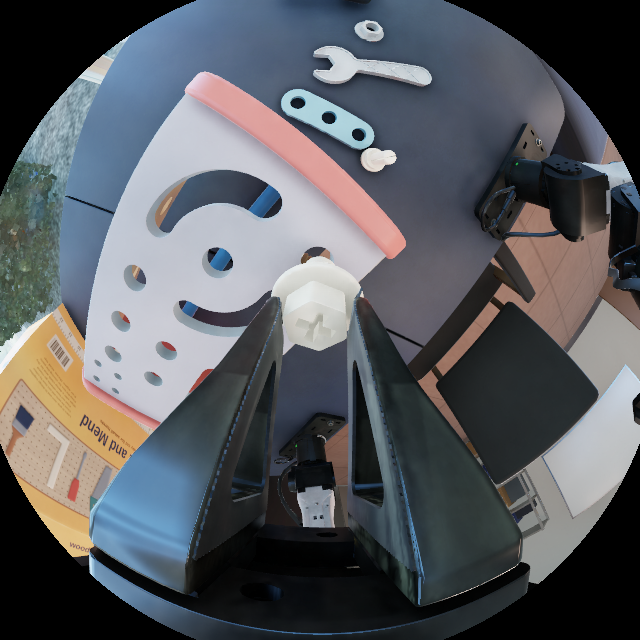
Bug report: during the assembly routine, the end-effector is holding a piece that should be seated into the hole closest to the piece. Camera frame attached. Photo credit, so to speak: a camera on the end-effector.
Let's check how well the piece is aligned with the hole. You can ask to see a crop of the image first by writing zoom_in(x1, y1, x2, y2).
zoom_in(270, 230, 410, 370)
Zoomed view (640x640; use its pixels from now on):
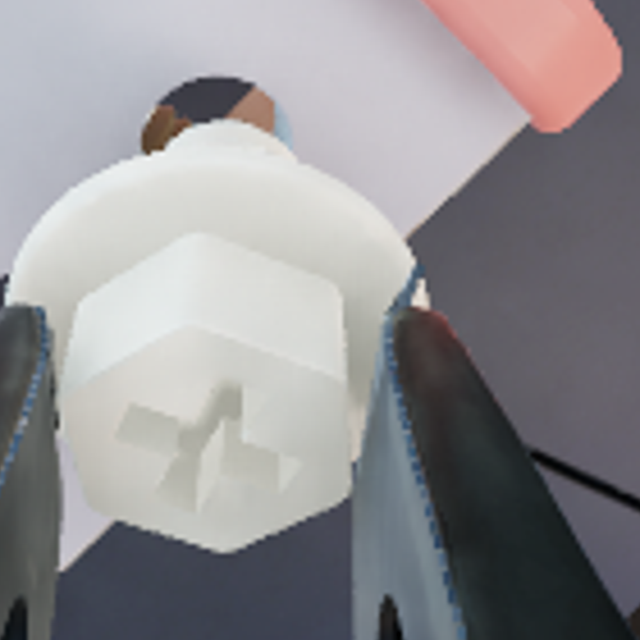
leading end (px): (224, 174)
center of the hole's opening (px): (215, 148)
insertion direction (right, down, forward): [-0.13, -0.55, 0.82]
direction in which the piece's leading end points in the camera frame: [0.04, -0.67, 0.74]
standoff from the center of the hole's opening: 6.3 mm
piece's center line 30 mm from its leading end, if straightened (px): (275, 323)
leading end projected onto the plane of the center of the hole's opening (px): (216, 152)
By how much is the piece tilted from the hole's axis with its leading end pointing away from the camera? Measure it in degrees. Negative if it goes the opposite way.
-6
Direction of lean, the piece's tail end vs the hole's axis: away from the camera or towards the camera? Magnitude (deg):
away, 6°
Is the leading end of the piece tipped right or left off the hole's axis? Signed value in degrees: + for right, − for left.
11
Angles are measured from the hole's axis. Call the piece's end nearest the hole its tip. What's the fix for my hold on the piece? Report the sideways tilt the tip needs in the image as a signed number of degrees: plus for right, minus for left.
-11°
